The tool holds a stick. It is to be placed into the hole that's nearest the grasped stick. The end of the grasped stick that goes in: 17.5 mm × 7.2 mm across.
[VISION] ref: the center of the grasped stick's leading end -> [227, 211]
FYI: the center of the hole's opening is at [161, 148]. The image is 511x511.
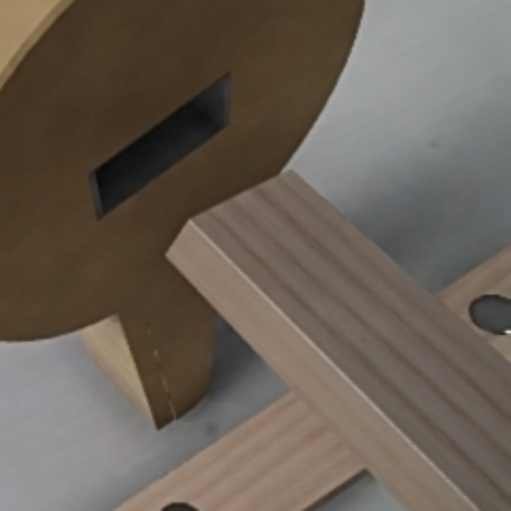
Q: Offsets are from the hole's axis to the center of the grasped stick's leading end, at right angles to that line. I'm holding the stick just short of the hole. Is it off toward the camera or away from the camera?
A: It's off away from the camera.

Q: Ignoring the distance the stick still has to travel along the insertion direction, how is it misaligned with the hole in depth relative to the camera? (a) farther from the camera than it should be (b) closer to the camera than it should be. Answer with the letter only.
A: a

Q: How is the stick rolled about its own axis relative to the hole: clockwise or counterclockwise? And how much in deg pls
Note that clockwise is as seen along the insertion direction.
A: 22.8 degrees clockwise

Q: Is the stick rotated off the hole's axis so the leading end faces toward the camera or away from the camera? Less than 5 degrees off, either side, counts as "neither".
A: toward

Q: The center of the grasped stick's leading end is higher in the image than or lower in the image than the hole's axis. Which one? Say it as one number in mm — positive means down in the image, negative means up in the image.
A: 1.1

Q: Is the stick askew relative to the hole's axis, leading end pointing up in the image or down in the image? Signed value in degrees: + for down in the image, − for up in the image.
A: -6.1
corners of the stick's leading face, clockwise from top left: [187, 218], [291, 167], [262, 204], [163, 254]
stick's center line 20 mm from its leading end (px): [364, 344]
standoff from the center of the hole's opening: 10.9 mm
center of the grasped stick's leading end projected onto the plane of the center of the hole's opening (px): [161, 159]
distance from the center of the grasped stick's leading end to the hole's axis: 2.1 mm
